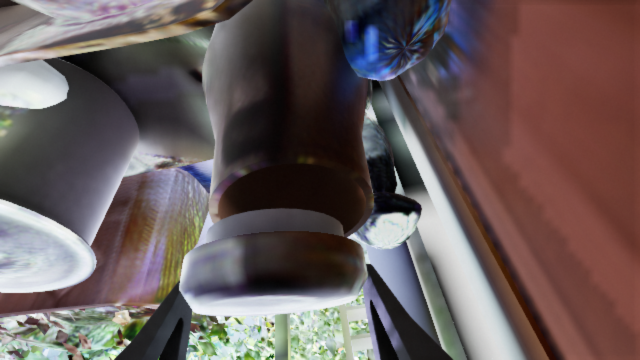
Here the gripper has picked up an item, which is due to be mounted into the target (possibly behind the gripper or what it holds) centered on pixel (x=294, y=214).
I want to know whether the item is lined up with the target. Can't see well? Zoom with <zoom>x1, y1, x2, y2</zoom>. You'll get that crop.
<zoom>120, 40, 420, 340</zoom>
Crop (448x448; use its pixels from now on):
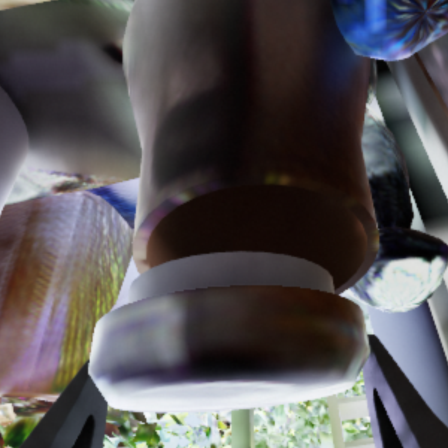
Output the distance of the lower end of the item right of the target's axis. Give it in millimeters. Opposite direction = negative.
-8.6
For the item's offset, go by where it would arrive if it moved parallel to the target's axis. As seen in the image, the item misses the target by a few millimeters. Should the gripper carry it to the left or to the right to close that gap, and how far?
To the right, 8.6 mm
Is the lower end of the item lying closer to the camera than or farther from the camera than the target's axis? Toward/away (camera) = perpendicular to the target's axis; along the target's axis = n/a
farther
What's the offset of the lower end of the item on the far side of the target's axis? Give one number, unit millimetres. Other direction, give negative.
8.4
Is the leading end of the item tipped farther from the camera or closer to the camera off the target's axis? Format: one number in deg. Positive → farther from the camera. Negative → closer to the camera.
-11
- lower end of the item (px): (235, 293)
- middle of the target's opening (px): (260, 260)
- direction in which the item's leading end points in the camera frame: [-0.09, -0.86, 0.50]
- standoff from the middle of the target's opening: 7.0 mm
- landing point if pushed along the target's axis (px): (234, 275)
